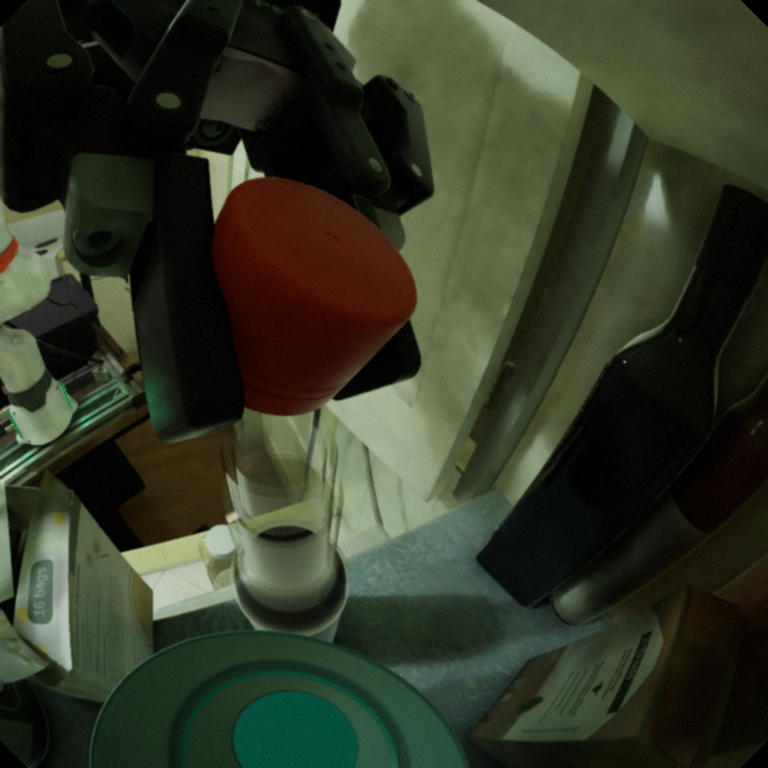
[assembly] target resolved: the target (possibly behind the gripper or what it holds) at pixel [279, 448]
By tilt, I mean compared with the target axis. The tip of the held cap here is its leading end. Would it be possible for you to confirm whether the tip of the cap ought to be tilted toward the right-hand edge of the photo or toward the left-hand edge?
It ought to be tilted toward the right-hand edge.
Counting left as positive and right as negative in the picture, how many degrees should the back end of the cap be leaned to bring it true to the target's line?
23°
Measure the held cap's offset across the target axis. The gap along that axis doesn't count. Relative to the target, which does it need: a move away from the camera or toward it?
toward
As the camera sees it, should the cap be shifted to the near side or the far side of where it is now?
the near side
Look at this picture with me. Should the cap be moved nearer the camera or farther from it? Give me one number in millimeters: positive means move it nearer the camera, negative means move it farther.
+2.3 mm
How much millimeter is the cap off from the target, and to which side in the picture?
1.8 mm to the left
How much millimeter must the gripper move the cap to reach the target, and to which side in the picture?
1.8 mm to the right
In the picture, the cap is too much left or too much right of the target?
Too much left
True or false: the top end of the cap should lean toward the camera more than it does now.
False
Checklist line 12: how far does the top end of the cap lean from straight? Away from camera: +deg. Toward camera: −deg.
-17°
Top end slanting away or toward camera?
toward
